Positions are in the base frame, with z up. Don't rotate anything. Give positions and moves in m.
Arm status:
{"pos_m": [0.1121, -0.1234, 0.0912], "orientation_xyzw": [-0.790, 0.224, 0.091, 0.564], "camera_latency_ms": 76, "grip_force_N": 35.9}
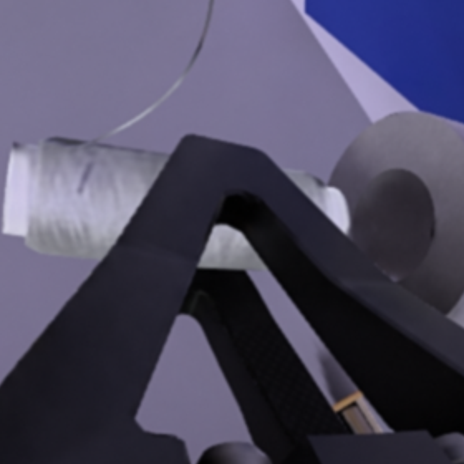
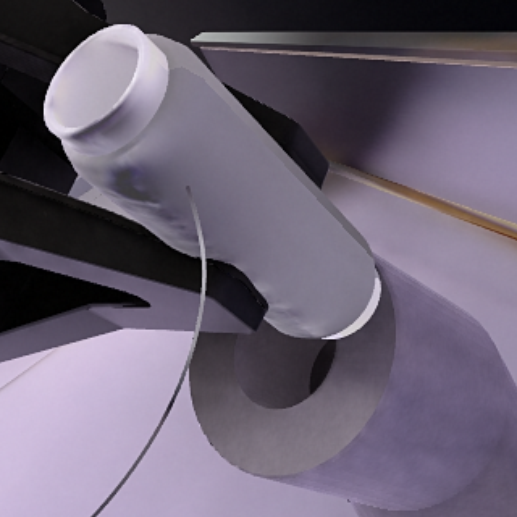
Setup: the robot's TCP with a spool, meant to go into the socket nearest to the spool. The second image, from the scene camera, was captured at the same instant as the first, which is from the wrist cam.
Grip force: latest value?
35.9 N
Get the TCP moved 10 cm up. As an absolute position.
[0.1121, -0.1234, 0.1912]
